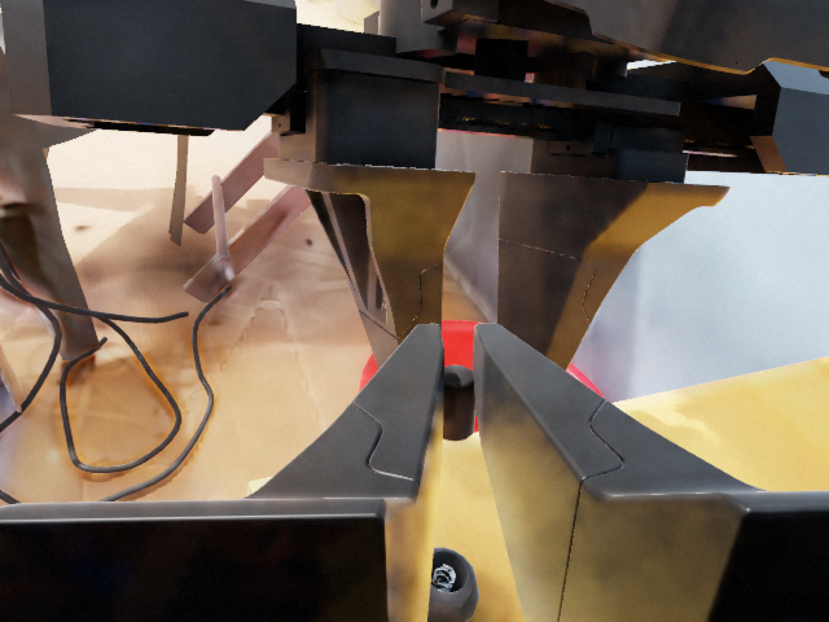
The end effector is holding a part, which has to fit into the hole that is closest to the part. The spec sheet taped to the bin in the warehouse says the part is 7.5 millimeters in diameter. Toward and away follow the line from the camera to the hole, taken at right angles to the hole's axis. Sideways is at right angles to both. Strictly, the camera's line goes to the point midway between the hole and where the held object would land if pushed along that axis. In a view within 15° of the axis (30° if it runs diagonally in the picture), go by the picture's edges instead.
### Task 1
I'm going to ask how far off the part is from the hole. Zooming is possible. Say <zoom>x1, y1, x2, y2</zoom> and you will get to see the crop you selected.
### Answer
<zoom>230, 252, 600, 622</zoom>
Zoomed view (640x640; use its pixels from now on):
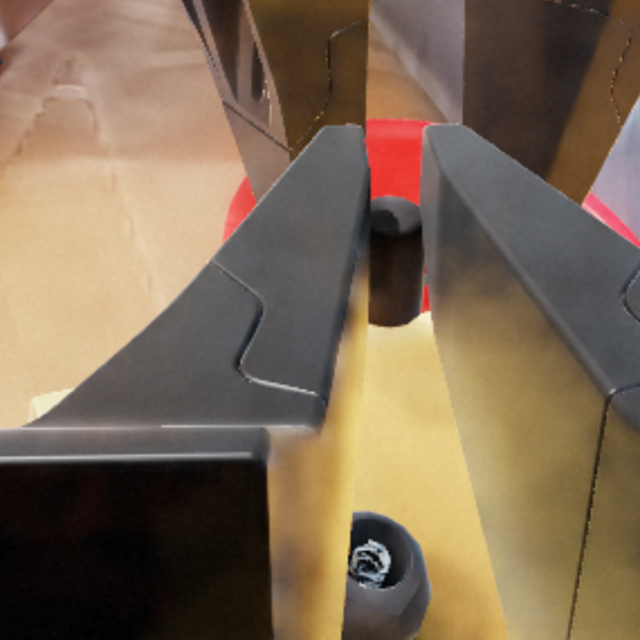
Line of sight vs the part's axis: 51°
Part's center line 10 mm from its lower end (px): [390, 234]
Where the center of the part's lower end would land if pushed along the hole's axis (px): [322, 491]
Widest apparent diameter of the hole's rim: 75 px
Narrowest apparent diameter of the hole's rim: 63 px

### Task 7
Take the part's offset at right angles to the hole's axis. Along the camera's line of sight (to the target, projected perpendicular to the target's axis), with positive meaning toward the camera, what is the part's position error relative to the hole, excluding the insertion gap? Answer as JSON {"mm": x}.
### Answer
{"mm": -5}

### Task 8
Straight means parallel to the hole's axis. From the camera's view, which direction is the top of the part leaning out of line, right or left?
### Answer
Left

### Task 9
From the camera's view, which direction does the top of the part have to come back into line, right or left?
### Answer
Right
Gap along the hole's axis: 36 mm

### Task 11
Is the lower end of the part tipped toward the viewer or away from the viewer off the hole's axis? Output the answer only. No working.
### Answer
Toward
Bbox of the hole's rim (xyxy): [340, 519, 409, 588]
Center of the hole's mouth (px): [375, 553]
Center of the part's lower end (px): [387, 307]
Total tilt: 14°
